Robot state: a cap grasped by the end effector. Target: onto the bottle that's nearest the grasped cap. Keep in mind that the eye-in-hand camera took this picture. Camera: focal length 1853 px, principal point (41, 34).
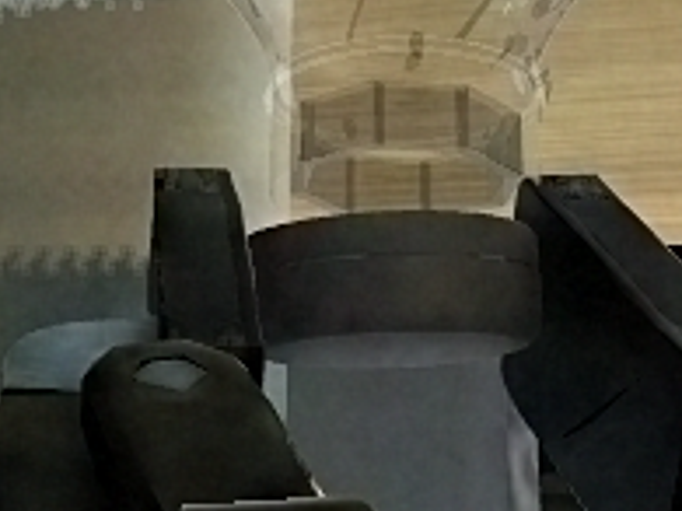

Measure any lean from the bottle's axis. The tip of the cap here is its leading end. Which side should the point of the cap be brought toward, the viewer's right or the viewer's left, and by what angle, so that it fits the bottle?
The viewer's right, 3°
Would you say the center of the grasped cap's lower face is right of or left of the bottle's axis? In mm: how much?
left, 1.9 mm
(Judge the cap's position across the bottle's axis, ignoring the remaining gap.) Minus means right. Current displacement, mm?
1.9 mm
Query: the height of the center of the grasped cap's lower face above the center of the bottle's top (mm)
6.1 mm
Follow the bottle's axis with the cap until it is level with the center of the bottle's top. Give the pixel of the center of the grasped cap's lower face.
(381, 176)
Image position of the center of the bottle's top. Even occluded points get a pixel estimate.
(403, 185)
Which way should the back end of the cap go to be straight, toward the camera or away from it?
Toward the camera, by 7°.
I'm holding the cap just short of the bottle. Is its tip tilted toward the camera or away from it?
Toward the camera.
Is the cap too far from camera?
No
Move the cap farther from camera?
Yes
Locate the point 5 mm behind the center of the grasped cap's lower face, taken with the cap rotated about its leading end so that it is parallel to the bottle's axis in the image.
(382, 296)
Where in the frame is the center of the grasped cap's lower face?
(382, 241)
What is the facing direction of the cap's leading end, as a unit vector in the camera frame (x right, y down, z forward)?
[-0.01, -0.95, 0.31]
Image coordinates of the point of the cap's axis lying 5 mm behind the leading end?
(386, 298)
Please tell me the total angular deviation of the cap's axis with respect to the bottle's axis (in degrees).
8°
